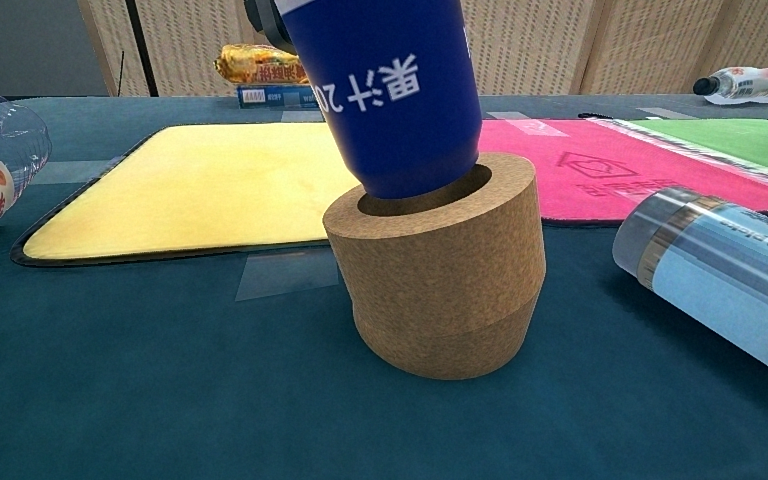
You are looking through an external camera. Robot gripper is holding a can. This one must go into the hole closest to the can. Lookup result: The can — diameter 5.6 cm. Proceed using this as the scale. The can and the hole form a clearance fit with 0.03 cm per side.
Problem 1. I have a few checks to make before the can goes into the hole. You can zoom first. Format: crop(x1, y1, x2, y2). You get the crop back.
crop(190, 0, 560, 370)
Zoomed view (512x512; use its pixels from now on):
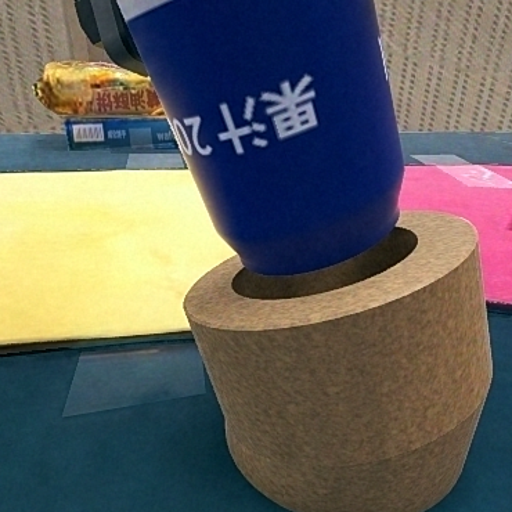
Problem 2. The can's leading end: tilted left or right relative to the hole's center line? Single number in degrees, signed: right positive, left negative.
3
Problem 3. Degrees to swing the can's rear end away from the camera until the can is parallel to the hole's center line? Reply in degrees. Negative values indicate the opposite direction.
9
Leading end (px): [316, 230]
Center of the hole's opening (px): [321, 258]
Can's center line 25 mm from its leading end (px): [291, 149]
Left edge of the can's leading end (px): [240, 255]
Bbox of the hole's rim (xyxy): [231, 225, 417, 299]
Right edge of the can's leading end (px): [397, 204]
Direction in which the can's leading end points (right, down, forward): [0.32, 0.78, 0.54]
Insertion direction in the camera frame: [0.27, 0.87, 0.40]
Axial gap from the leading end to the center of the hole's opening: 8.0 mm
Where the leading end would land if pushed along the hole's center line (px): [322, 255]
